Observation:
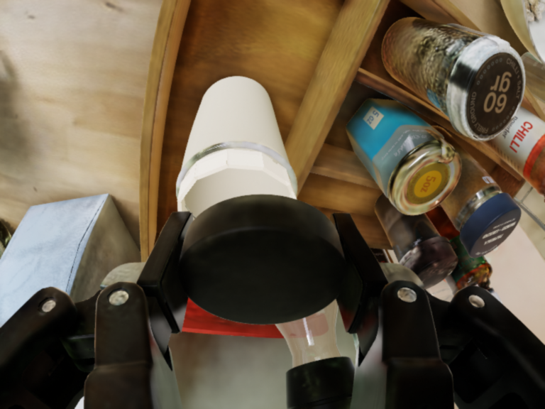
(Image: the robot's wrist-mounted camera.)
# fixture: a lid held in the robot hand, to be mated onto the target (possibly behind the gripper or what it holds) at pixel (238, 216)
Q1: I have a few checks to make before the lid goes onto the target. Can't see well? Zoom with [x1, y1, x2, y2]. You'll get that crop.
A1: [90, 80, 390, 380]
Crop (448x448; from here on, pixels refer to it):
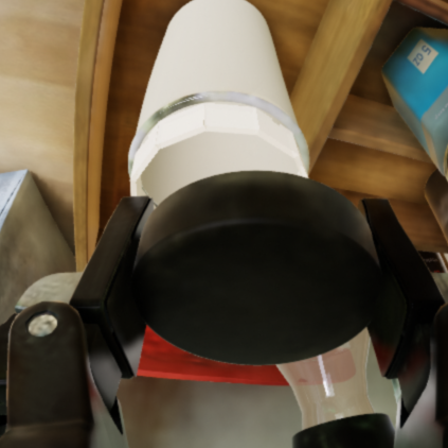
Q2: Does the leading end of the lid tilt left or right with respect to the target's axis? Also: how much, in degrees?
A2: right, 5°
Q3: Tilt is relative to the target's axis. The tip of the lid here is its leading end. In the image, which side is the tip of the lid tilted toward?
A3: Right
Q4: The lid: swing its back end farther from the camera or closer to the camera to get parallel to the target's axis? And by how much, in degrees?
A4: farther, 3°
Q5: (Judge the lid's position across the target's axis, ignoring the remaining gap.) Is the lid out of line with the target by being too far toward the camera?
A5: No
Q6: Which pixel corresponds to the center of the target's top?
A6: [220, 203]
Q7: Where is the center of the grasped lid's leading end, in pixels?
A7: [256, 261]
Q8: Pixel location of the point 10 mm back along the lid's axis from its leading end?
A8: [257, 299]
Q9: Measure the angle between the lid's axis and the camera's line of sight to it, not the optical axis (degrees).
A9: 50°
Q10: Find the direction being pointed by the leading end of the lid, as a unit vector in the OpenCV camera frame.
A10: [-0.04, -0.63, 0.78]
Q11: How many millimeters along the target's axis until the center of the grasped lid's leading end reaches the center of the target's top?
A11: 17.0 mm
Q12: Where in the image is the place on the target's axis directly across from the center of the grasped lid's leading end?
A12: [224, 258]
